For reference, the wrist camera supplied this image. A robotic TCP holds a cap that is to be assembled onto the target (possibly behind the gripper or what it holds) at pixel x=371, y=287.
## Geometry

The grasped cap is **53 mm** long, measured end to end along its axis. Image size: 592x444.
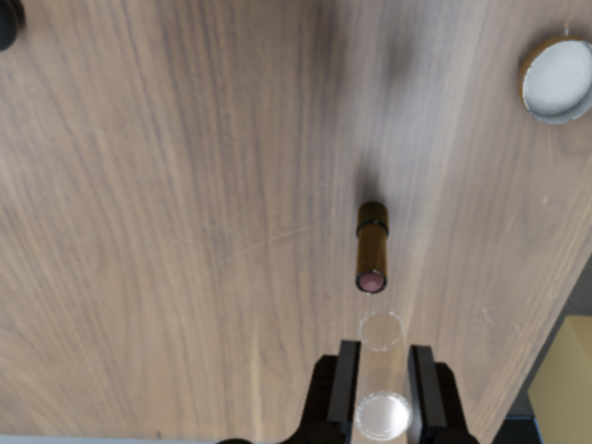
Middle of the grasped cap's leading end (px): (381, 327)
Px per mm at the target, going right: 2.2
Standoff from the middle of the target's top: 26.8 mm
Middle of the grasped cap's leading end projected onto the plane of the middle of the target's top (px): (381, 282)

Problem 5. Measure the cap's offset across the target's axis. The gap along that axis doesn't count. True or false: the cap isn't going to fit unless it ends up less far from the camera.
False

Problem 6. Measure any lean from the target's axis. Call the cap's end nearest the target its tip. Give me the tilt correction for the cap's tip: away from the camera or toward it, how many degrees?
Toward the camera, 19.2°

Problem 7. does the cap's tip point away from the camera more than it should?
yes

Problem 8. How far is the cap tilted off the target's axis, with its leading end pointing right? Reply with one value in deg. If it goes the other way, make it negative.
-0.3

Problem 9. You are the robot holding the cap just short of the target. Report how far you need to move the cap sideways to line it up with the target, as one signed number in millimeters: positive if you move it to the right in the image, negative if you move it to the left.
-4.5 mm

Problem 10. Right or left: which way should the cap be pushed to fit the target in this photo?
It should be pushed to the left.
